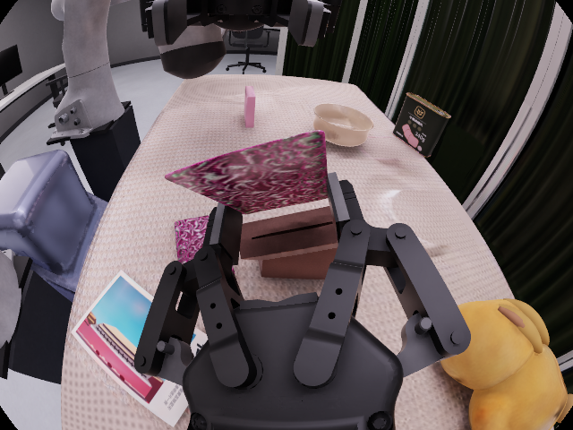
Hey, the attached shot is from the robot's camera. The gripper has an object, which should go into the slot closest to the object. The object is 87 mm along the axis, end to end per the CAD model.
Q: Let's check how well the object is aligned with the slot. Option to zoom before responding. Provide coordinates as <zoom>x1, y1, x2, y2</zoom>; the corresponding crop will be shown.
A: <zoom>190, 70, 410, 290</zoom>
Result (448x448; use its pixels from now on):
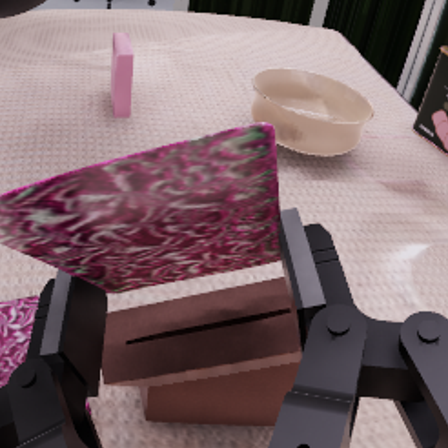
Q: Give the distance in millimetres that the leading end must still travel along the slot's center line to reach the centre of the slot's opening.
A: Hard to tell from nearly end-on: roughly 3 to 21 mm. A look from the side would settle it.
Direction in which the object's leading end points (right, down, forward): [0.18, 0.16, 0.97]
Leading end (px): (195,277)
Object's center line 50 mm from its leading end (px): (153,233)
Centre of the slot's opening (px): (205,327)
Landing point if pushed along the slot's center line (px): (202,285)
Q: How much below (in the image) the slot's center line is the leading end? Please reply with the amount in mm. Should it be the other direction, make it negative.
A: -15
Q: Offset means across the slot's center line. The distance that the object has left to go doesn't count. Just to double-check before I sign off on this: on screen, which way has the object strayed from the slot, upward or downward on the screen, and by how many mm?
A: Upward, 15 mm
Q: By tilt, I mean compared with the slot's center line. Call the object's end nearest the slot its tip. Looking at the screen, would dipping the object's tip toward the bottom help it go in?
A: Yes
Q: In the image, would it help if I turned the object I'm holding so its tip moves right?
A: Yes
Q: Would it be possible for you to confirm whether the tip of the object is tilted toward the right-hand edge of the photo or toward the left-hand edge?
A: It is tilted toward the left-hand edge.
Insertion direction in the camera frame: [0.24, 0.20, 0.95]
